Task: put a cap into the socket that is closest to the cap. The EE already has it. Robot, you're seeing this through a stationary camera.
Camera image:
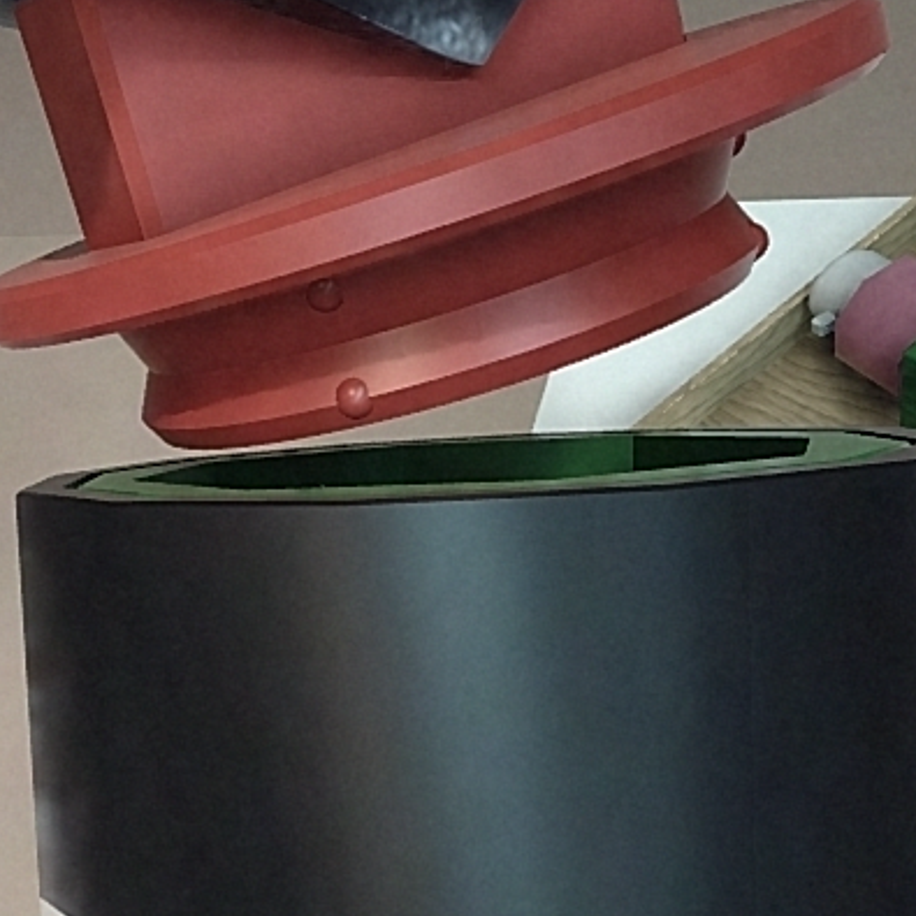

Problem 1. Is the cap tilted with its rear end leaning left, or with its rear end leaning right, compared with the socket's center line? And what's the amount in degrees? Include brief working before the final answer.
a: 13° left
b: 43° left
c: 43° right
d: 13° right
Leading end at (439, 349)
20 mm back along its center line: (360, 57)
If it were straight, that would be at (431, 45)
The difference has a component of 70.4 px left
At about 15.86 px/mm, that's 70.4 / 15.86 = 4.4 mm
Its rear end leans asin(4.4 / 20) = 13° that way, so its leading end points right
Answer: a

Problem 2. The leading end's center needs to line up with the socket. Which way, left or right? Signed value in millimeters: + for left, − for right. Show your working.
Leading end at (439, 349), socket at (464, 458)
Gap along the axis ≈ 7.6 mm
Pushed straight in, it lands at (441, 461)
Its miss has a component of 22.3 px left
Scale that way ≈ 15.23 px/mm
Offset = 22.3 / 15.23 = 1.5 mm
Answer: -1.5

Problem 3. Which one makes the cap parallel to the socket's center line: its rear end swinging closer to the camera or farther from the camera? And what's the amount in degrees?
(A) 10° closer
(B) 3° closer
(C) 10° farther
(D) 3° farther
C

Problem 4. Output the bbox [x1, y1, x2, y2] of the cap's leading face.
[152, 249, 774, 453]
